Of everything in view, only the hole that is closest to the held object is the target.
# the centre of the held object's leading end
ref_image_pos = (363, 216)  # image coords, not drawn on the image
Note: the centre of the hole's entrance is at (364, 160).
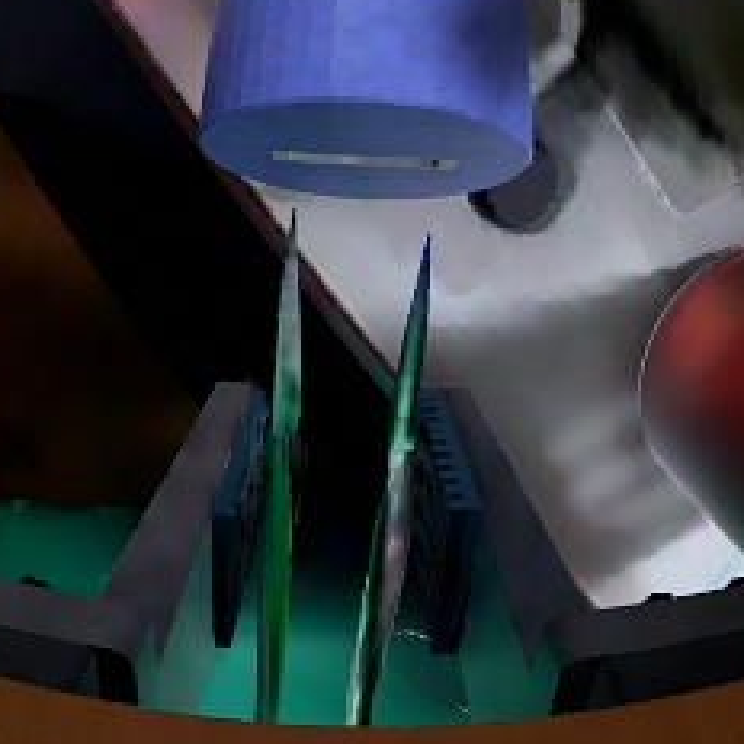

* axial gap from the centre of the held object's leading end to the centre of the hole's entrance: 12.6 mm
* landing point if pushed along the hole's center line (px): (366, 148)
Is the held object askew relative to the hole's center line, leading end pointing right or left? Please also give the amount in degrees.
right, 1°
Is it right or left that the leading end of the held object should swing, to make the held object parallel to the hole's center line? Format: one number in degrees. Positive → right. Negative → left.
-1
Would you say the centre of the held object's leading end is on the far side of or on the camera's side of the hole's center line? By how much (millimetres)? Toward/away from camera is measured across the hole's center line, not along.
camera's side, 7.8 mm
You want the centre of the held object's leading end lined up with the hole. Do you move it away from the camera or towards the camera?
away
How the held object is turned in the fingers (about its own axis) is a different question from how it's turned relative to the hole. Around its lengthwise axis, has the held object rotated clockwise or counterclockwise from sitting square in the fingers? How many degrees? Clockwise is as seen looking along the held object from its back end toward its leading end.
clockwise, 11°
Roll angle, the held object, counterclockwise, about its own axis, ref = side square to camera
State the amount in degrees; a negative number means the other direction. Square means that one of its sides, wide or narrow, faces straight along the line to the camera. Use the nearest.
-12
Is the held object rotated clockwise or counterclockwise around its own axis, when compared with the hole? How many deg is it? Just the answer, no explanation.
clockwise, 12°
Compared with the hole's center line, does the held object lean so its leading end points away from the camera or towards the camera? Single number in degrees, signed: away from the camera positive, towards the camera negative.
-1
